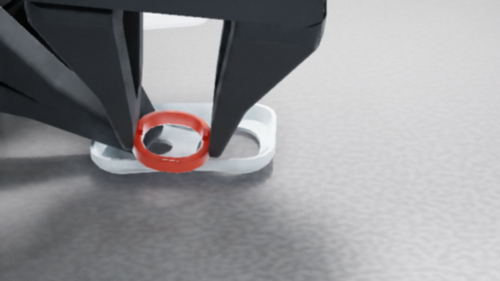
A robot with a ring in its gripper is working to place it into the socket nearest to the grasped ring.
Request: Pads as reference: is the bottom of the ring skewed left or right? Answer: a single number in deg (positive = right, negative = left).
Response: 0.0
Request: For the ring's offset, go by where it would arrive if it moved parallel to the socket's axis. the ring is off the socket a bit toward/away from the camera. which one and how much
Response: toward, 14.3 mm
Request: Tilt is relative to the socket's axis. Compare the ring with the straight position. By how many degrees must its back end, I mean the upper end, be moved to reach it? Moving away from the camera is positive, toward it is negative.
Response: +3.2°
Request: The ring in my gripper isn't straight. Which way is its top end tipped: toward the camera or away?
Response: Toward the camera.
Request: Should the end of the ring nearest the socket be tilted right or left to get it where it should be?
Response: right
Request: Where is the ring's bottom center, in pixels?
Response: (172, 146)
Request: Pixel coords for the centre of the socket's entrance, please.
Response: (184, 131)
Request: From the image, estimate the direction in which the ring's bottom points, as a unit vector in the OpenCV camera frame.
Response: [-0.10, 0.85, 0.51]
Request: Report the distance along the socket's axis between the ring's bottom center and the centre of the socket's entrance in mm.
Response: 3.1 mm
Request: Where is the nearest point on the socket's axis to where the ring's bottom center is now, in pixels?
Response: (184, 122)
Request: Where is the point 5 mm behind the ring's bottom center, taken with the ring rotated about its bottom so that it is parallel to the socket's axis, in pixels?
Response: (171, 130)
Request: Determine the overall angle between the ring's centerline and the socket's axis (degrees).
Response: 7.4
